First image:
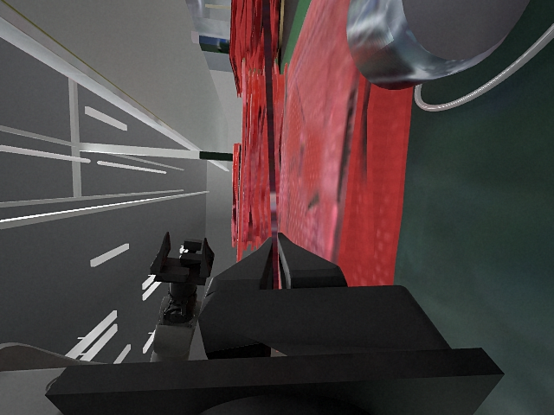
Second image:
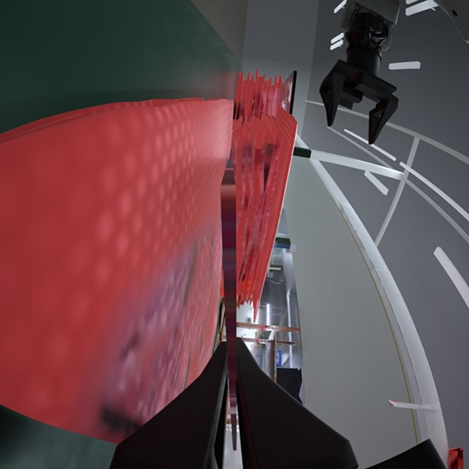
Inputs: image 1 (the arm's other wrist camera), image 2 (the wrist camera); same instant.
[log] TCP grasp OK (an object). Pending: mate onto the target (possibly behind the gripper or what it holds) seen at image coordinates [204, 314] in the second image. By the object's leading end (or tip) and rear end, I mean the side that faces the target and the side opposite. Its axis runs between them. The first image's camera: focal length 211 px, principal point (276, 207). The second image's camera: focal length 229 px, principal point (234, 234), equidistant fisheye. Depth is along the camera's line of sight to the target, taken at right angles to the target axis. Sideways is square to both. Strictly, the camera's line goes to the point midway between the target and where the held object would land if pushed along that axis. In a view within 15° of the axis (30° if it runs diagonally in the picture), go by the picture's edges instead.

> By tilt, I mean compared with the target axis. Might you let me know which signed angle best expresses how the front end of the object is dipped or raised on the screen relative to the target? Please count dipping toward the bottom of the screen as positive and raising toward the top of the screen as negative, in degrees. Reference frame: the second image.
+8°

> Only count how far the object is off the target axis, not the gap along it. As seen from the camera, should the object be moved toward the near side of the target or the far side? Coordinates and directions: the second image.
near

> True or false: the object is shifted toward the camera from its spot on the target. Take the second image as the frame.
False

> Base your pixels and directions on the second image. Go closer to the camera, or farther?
Closer.

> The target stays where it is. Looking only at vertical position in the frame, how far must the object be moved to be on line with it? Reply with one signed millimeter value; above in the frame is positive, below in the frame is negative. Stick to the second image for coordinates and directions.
+2.9 mm
